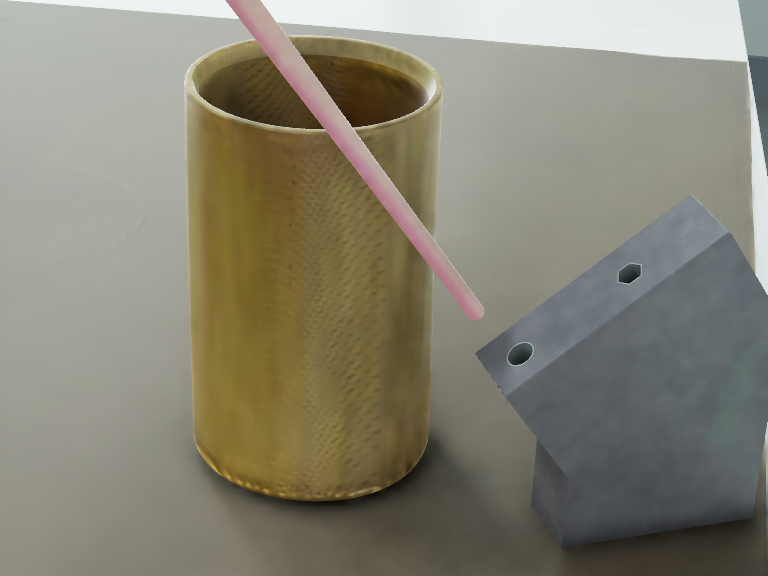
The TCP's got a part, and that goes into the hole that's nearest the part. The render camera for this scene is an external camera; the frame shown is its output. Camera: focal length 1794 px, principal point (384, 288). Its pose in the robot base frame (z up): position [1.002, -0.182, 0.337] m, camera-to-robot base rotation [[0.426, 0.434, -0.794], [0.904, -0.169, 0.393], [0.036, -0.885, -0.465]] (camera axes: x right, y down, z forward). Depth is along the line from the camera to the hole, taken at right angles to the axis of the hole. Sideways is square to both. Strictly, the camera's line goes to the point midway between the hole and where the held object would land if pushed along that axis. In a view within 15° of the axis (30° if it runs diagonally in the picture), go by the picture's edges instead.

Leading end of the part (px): (478, 315)
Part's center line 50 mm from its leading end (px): (393, 202)
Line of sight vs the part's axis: 51°
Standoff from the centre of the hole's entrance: 22.9 mm
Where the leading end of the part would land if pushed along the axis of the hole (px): (513, 362)

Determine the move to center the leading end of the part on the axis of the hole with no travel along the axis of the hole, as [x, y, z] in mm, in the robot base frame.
[-0.8, 2.6, 1.8]

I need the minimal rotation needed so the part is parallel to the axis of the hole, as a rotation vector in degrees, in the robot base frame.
[0, 1, 0]

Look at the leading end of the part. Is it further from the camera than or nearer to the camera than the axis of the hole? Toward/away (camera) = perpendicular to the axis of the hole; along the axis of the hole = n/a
Nearer

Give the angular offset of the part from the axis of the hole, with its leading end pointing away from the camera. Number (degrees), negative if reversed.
-1
